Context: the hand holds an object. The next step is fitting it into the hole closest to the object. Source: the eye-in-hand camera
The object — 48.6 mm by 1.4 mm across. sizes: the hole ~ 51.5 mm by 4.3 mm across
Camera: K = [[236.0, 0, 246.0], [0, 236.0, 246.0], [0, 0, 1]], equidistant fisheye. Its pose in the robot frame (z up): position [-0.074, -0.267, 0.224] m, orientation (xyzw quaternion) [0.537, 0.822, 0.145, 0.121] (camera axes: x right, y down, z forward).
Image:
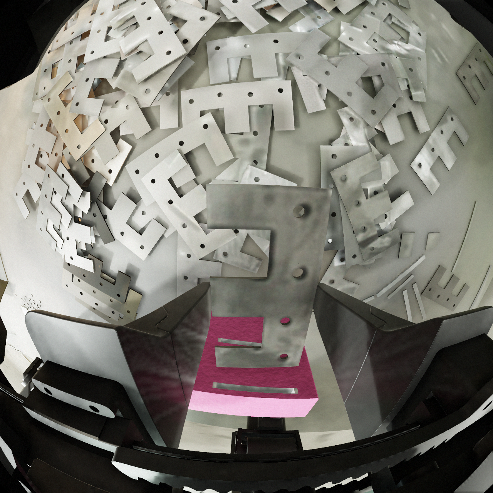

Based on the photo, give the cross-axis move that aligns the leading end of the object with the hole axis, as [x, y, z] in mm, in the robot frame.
[-0.8, 3.6, 2.2]

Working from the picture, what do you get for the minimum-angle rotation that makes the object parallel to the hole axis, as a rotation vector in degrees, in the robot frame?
[0, -1, -9]

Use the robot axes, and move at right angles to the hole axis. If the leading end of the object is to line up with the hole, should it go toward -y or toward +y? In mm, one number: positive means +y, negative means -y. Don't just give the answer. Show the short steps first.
Move to the right ≈ 4.1 mm, along [-0.22, 0.94, 0.26]
Move further from the camera ≈ -1.1 mm, along [-0.06, 0.26, -0.97]
y: 4.1 × 0.94 + -1.1 × 0.26 = 3.6 mm
Answer: 3.6

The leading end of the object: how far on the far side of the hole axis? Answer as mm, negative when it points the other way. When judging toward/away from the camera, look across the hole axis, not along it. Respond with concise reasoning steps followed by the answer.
Leading end at (257, 366), hole at (256, 389)
Gap along the axis ≈ 21.4 mm
Pushed straight in, it lands at (251, 386)
Its miss has a component of 1.3 px further from the camera
Scale that way ≈ 1.2 px/mm
Offset = 1.3 / 1.2 = 1.1 mm
Answer: 1.1

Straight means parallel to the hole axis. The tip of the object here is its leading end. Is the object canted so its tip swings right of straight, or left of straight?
Right

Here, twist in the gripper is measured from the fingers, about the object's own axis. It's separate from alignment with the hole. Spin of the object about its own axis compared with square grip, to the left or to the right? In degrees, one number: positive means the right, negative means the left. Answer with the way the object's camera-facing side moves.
0

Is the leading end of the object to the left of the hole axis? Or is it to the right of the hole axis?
Left

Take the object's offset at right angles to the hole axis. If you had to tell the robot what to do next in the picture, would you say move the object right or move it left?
I'd say move it right.

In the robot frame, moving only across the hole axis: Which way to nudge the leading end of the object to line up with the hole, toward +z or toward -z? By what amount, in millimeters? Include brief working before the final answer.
Move to the right ≈ 4.1 mm, along [-0.22, 0.94, 0.26]
Move further from the camera ≈ -1.1 mm, along [-0.06, 0.26, -0.97]
z: 4.1 × 0.26 + -1.1 × -0.97 = 2.1 mm
Answer: +z, 2.1 mm

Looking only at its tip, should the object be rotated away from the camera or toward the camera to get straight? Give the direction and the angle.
Toward the camera, 4°

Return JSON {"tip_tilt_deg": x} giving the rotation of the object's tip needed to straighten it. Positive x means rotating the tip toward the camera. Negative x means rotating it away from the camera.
{"tip_tilt_deg": 4}

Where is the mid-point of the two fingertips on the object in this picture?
(260, 293)

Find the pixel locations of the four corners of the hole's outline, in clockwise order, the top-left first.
(216, 382), (293, 388), (294, 393), (216, 387)

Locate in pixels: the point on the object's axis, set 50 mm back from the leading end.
(263, 300)

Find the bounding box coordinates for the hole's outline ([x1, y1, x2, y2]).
[216, 382, 294, 393]

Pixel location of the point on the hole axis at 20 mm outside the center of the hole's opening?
(263, 371)

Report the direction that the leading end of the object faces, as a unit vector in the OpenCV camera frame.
[-0.02, 0.92, 0.39]

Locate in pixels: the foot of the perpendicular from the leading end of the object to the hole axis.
(264, 370)
